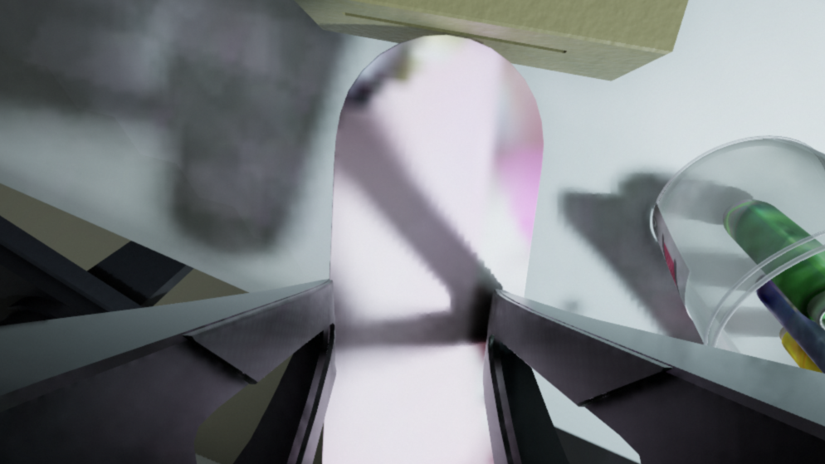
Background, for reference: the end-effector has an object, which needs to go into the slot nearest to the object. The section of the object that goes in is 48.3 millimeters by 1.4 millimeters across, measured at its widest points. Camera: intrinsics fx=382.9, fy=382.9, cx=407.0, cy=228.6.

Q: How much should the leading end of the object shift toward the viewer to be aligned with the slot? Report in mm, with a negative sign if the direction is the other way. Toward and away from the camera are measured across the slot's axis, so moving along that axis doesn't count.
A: 0.1

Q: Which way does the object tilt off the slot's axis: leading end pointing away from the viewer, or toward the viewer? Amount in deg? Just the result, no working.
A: 0.6 deg away

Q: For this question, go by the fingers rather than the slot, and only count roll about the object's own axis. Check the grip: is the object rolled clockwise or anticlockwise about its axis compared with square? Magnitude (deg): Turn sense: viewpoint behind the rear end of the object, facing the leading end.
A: 6.4 deg clockwise

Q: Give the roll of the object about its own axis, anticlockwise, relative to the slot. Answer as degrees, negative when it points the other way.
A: -12.4

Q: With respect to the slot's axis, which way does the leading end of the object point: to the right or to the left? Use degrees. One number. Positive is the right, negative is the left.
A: -6.9

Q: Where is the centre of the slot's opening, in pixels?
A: [451, 32]

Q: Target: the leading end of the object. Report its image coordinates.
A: [451, 35]

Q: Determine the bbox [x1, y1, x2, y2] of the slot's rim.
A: [343, 14, 566, 51]

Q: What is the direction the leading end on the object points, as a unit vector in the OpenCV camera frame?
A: [0.07, -0.98, -0.18]

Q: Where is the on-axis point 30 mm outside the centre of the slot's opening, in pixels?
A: [424, 170]

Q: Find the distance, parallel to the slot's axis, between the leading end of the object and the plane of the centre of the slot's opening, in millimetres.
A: 0.6 mm
